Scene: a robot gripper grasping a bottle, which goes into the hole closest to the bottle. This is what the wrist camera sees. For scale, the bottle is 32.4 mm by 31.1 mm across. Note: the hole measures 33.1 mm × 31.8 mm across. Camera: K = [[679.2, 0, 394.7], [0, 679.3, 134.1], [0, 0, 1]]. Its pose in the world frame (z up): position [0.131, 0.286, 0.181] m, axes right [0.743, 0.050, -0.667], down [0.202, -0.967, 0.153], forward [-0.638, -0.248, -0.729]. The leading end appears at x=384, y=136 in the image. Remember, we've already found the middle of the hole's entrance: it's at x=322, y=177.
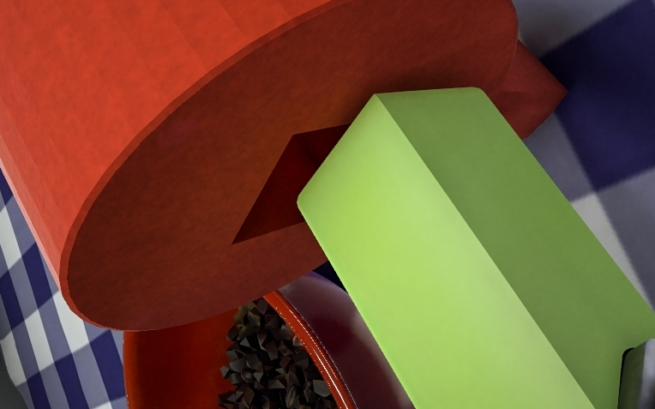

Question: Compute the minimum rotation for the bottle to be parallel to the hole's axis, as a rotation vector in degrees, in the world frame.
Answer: [1, 2, 3]

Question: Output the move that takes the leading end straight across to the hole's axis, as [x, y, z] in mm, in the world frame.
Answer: [-6.6, -9.2, 9.7]

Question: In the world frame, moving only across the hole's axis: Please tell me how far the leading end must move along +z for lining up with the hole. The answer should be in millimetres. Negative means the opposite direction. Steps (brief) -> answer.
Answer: Move right ≈ -14.9 mm, along [0.43, 0.60, -0.67]
Move farther from the camera ≈ 0.4 mm, along [-0.39, -0.55, -0.74]
z: -14.9 × -0.67 + 0.4 × -0.74 = 9.7 mm
Answer: +9.7

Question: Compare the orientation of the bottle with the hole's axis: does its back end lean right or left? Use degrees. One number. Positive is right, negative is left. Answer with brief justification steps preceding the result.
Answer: Leading end at x=384, y=136
50 mm back along its center line: x=532, y=354
If it were straight, that would be at x=547, y=343
The difference has a component of 18.4 px left
At about 5.71 px/mm, that's 18.4 / 5.71 = 3.2 mm
Its back end leans asin(3.2 / 50) = 4° that way, so its leading end points right
Answer: -4

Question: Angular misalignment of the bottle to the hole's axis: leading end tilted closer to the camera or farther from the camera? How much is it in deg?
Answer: 0°

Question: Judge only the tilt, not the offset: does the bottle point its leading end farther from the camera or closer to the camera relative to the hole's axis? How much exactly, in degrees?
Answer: 0°

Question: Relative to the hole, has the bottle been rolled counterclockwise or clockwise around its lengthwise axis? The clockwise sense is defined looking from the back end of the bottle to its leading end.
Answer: clockwise

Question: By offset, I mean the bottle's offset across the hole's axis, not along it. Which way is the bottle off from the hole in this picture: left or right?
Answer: right

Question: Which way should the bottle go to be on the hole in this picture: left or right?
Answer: left

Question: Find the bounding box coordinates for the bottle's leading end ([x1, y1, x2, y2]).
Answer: [293, 81, 472, 193]

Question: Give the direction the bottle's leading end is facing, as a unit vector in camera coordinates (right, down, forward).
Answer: [-0.52, -0.76, 0.38]

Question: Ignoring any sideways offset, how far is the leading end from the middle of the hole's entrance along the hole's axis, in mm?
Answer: 1.1 mm

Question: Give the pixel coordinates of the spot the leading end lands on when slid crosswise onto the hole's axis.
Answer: x=325, y=181

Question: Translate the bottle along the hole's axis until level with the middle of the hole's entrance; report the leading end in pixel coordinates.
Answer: x=381, y=132

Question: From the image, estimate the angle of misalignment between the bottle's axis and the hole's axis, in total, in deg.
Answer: 4°
